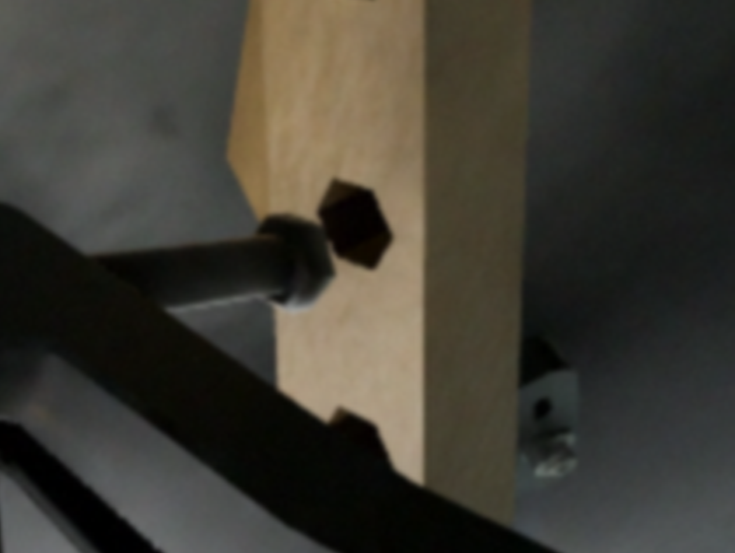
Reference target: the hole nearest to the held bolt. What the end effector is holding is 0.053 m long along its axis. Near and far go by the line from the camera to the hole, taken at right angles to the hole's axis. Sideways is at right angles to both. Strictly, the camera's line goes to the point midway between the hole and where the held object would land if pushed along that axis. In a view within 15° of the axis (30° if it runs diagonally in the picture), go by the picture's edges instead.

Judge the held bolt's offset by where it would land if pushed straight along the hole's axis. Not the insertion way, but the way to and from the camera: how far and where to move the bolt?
3.7 mm farther from the camera
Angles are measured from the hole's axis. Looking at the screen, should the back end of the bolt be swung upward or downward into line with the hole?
downward
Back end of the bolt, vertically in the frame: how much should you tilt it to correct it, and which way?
13°, down
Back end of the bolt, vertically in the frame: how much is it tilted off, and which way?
13°, up
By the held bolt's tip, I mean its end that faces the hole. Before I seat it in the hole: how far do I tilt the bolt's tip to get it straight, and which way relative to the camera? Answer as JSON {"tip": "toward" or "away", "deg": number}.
{"tip": "toward", "deg": 7}
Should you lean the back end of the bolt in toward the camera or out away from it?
away
